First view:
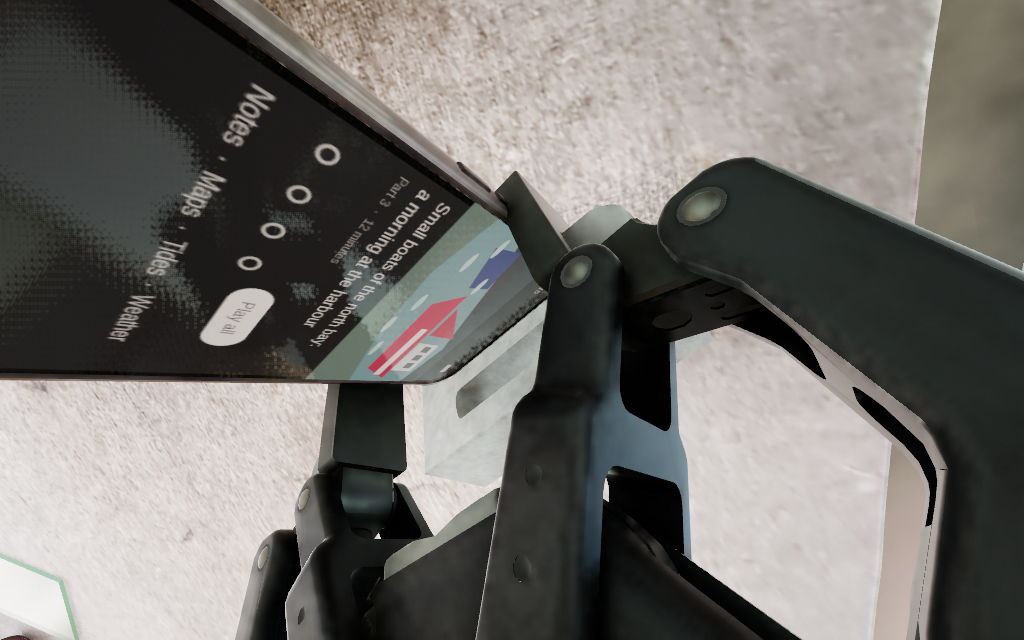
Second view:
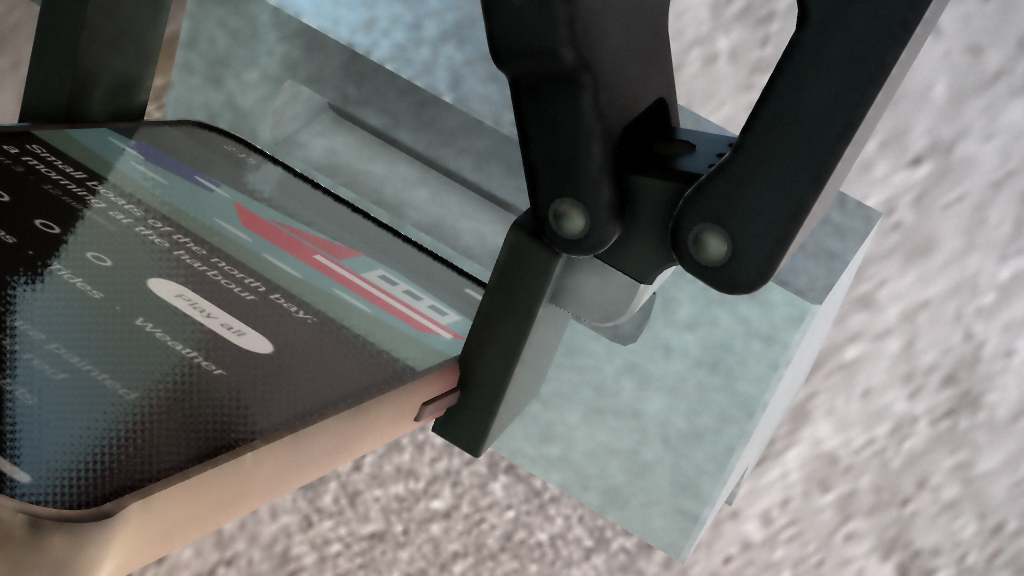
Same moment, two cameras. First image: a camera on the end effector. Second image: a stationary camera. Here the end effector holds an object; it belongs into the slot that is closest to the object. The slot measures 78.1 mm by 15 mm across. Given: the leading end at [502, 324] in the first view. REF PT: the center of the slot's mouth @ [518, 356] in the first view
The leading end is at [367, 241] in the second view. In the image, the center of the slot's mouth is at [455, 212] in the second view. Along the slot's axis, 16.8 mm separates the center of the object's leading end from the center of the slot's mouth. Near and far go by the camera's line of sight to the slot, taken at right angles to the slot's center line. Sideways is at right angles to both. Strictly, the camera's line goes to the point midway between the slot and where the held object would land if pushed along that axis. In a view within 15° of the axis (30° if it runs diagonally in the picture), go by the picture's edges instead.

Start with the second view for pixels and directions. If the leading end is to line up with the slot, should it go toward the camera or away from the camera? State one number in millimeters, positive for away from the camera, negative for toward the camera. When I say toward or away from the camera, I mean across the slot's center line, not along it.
-5.4

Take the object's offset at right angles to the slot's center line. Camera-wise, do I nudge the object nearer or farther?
nearer

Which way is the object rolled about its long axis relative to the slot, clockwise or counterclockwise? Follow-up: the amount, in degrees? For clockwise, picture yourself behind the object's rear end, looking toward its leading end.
0°

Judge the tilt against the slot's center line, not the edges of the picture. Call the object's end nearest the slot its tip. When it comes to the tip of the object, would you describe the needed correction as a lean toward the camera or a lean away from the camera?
Toward

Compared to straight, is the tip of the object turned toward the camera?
No

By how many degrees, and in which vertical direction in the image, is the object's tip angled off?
10° down

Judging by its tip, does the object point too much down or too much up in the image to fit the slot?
down

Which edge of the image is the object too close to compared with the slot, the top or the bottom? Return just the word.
top

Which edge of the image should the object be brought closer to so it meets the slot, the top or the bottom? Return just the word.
bottom
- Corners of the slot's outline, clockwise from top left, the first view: [454, 393], [586, 284], [602, 309], [457, 421]
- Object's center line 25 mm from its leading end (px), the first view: [458, 312]
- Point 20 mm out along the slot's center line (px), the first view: [483, 337]
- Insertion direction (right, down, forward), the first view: [0.67, 0.44, 0.60]
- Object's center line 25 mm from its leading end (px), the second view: [303, 254]
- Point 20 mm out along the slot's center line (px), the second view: [399, 260]
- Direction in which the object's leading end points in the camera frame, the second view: [0.31, -0.11, 0.94]
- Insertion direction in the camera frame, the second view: [0.44, -0.44, 0.78]
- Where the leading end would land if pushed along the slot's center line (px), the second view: [415, 201]
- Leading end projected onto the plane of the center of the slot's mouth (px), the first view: [530, 341]

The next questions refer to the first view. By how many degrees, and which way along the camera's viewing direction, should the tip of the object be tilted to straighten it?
20° toward the camera

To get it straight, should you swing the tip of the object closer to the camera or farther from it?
closer
